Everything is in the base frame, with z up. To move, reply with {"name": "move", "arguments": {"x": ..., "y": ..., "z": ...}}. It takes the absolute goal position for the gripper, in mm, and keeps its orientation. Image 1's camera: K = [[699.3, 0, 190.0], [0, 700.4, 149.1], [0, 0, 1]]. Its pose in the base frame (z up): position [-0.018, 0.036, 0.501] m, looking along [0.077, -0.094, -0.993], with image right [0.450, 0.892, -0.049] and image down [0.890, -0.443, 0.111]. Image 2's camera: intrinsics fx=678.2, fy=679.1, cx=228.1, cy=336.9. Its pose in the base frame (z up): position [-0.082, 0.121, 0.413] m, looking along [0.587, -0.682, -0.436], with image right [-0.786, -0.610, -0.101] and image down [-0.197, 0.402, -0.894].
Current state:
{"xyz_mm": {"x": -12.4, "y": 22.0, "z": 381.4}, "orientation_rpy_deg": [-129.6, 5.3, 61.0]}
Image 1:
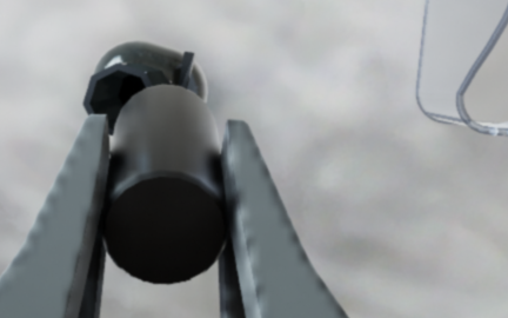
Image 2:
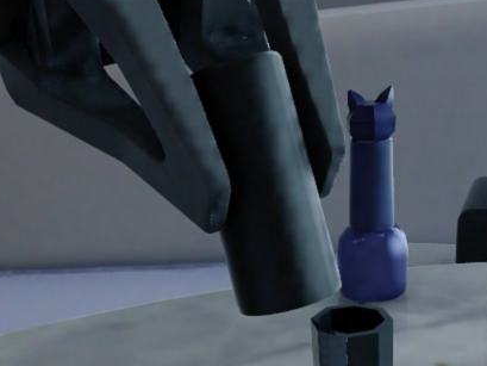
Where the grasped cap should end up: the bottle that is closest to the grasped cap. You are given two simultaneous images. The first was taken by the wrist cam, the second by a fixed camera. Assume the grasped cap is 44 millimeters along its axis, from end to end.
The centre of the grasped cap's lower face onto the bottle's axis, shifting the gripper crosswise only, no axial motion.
{"name": "move", "arguments": {"x": -22.4, "y": 15.9, "z": 381.4}}
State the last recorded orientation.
[-129.6, 5.3, 61.0]
